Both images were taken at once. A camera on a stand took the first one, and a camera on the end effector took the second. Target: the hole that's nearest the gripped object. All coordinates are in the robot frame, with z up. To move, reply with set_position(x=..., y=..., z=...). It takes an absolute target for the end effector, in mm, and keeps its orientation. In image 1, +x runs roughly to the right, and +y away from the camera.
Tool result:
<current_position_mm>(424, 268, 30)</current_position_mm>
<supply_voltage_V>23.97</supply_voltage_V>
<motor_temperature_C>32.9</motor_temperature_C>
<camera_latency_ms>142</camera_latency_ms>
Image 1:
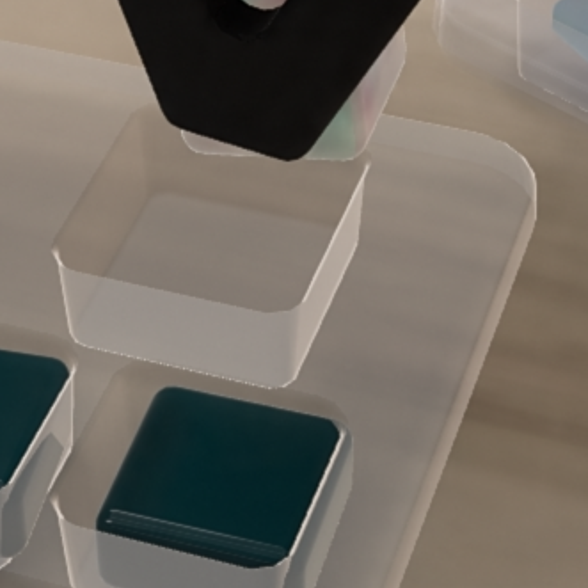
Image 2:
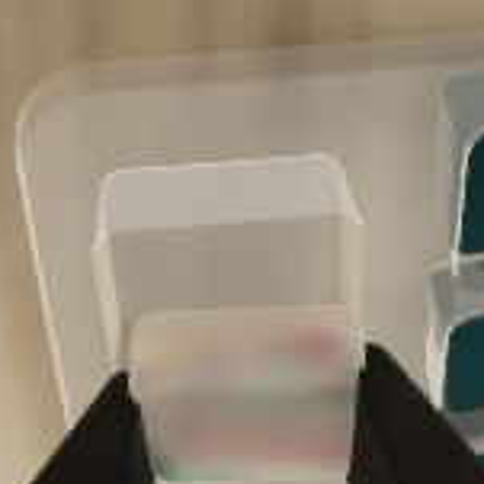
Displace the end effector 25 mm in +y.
set_position(x=424, y=293, z=30)
